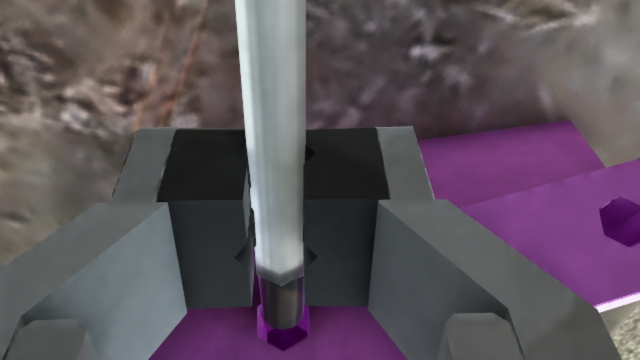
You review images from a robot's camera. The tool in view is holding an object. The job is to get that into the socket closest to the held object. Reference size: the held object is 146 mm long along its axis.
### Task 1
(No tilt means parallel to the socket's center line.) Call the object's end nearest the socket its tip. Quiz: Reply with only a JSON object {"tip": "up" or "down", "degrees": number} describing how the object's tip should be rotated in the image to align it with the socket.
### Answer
{"tip": "up", "degrees": 27}
